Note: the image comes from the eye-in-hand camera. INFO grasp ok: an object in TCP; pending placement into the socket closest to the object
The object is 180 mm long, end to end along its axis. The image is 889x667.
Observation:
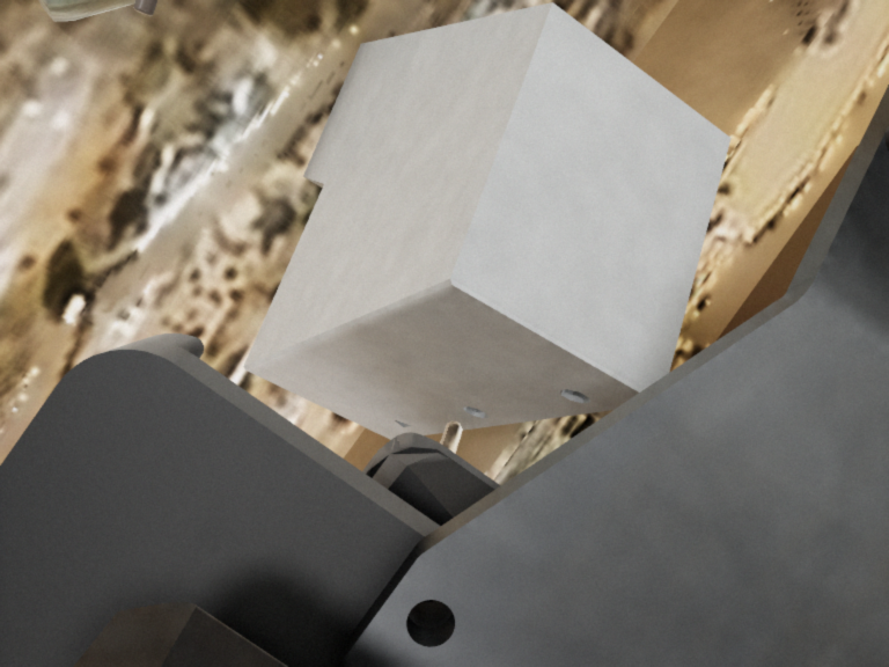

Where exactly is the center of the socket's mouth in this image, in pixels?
(475, 412)

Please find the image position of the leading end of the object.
(455, 423)

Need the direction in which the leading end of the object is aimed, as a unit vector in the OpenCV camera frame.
[0.29, -0.85, 0.44]

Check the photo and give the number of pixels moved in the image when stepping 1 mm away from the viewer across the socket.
1.4

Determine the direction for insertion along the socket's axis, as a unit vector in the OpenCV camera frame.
[0.32, -0.88, 0.35]

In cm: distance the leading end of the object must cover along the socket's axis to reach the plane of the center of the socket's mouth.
0.10 cm

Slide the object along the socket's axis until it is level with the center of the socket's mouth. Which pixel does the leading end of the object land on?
(457, 418)

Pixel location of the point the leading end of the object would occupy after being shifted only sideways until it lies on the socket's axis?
(474, 417)

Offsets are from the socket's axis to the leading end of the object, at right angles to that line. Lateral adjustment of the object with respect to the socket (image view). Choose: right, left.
Right

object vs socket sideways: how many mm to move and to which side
3.1 mm, right

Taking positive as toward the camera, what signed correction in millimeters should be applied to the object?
+8.6 mm

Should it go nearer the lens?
Yes

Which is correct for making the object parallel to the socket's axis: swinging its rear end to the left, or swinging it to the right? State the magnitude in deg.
left, 1°
